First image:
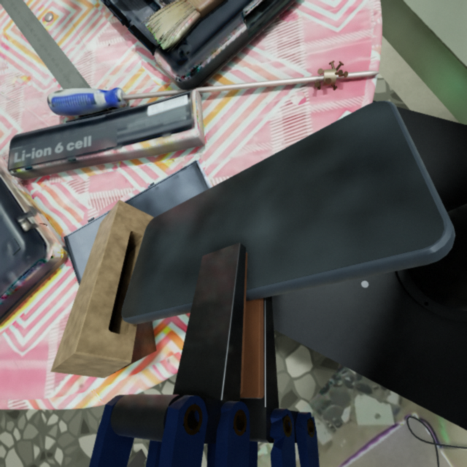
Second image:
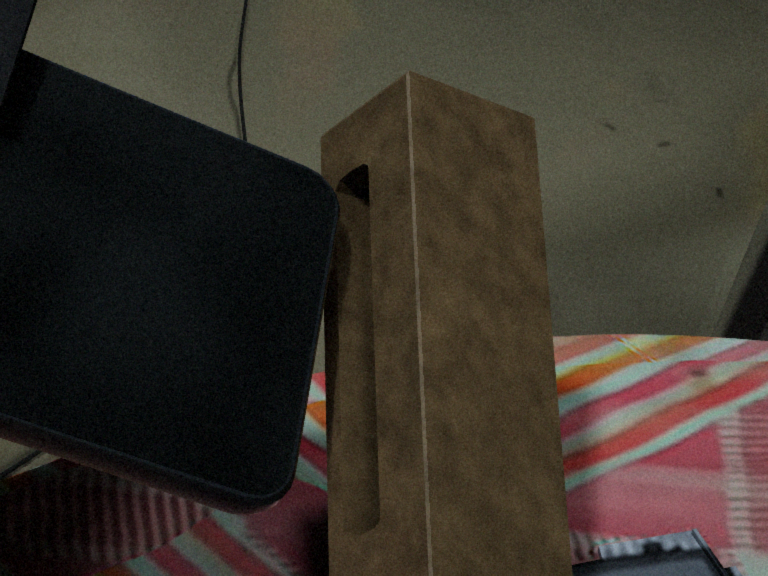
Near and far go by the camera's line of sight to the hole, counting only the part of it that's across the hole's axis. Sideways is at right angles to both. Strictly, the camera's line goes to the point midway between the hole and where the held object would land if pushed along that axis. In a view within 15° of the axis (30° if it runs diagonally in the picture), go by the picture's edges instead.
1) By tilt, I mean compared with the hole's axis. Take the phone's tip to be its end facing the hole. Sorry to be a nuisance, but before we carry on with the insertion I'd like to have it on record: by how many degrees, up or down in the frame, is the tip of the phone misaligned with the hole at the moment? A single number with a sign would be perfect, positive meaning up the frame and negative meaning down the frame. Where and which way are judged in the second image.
-5.8°

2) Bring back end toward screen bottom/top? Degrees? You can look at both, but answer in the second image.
Toward screen bottom, 5.8°

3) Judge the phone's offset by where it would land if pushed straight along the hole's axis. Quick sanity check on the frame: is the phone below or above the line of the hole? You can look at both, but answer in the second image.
Below

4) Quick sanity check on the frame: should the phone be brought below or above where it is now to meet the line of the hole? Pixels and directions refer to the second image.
Above

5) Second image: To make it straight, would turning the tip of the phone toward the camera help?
No
